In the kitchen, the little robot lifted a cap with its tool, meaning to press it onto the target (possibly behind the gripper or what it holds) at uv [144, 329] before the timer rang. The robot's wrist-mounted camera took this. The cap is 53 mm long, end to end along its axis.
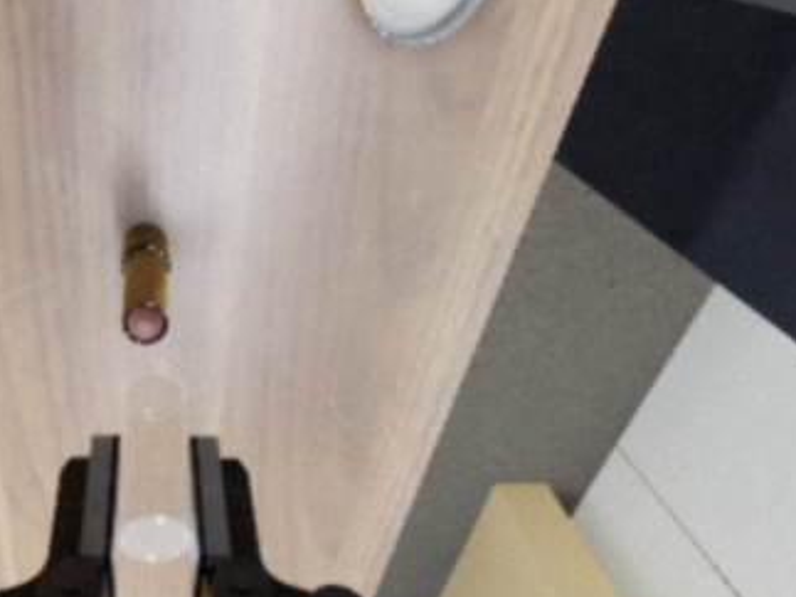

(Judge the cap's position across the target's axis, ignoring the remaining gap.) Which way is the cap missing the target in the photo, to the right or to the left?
It's missing it to the right.
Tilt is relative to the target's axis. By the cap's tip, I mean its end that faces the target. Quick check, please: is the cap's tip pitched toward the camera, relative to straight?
Yes
